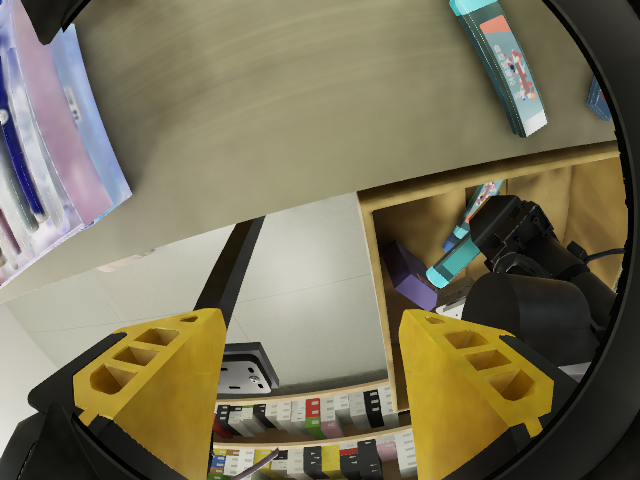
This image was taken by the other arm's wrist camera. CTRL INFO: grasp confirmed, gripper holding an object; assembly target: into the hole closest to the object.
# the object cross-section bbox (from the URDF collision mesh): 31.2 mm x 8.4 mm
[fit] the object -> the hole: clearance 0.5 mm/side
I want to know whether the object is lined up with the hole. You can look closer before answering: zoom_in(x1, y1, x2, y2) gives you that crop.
zoom_in(370, 200, 470, 300)
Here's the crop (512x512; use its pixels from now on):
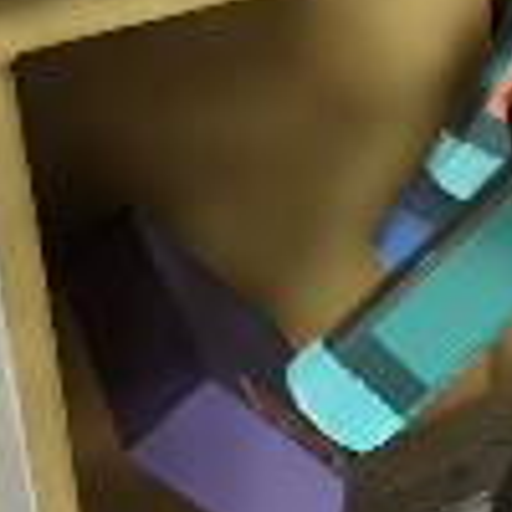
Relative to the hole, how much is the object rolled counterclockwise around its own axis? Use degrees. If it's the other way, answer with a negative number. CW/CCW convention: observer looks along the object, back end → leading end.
-7
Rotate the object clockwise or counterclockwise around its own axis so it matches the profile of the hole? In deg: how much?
7° counterclockwise
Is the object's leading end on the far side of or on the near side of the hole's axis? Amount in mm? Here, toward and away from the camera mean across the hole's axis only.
Can't tell exactly from this view: probably between 8.0 mm to the near side and 15.0 mm to the far side. I'd look again from closer, or from another side.
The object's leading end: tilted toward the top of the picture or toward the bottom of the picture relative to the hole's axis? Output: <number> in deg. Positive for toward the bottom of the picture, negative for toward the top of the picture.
0
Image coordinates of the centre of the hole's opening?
[294, 425]
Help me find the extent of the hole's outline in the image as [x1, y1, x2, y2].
[247, 381, 338, 467]
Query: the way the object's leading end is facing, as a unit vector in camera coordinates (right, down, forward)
[-0.62, 0.69, 0.37]
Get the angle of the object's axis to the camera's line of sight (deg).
78
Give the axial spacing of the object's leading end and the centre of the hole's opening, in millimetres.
5.2
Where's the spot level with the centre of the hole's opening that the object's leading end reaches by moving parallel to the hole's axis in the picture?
[300, 437]
